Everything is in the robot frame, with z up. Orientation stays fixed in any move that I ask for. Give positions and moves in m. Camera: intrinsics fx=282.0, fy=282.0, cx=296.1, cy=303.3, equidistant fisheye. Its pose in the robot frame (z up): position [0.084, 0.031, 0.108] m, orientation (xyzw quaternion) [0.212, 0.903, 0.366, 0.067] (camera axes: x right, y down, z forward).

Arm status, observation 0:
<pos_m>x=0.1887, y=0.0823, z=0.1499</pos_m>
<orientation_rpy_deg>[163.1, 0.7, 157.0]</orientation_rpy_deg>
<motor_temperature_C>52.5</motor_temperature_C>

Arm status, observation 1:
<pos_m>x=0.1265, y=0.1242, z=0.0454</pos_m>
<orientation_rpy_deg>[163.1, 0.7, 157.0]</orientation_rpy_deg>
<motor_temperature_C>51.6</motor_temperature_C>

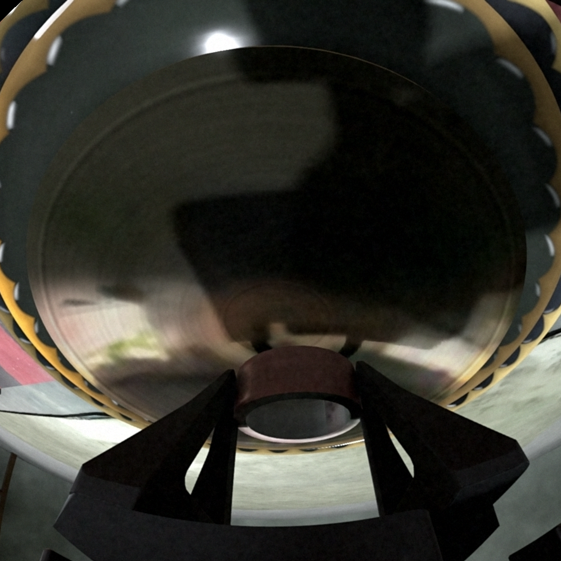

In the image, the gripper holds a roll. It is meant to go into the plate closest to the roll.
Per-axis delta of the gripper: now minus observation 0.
x=-0.0622, y=0.0419, z=-0.1045
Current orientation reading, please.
[163.1, 0.7, 157.0]
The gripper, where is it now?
x=0.1265, y=0.1242, z=0.0454
